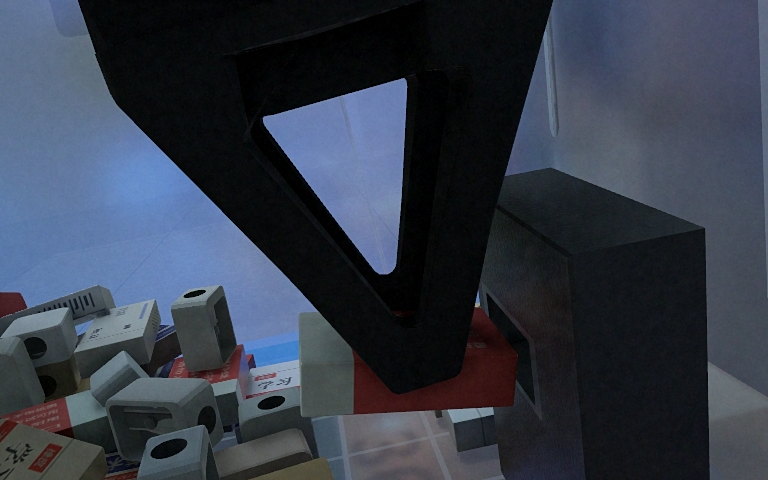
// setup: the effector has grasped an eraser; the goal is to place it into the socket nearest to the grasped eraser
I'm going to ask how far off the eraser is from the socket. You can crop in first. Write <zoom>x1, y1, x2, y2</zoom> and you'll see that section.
<zoom>190, 140, 530, 480</zoom>
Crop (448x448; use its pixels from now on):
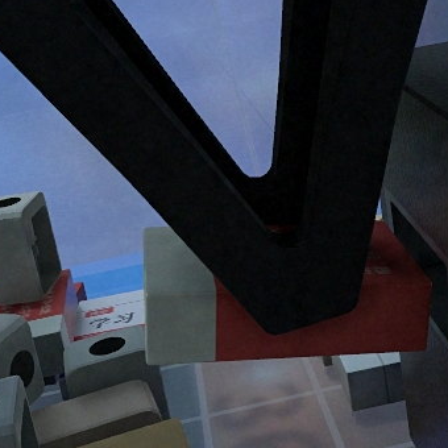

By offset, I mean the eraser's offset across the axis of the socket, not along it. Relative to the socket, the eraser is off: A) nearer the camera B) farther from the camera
A

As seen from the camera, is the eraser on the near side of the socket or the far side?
near

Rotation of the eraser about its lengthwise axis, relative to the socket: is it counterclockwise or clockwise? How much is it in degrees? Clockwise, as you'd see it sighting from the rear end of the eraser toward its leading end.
0°

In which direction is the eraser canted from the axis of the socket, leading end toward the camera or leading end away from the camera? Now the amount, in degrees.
away, 5°

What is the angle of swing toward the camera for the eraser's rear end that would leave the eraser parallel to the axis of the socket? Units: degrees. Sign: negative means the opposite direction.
-5

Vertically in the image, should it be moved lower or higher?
Higher

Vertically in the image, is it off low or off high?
Low

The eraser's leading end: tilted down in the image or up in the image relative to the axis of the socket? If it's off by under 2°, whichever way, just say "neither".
down

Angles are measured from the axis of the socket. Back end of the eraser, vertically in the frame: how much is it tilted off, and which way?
9°, up
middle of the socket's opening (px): (419, 269)
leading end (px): (404, 280)
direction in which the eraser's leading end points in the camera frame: [0.99, -0.01, 0.14]
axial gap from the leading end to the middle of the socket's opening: 4 mm
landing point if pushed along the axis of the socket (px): (424, 276)
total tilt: 11°
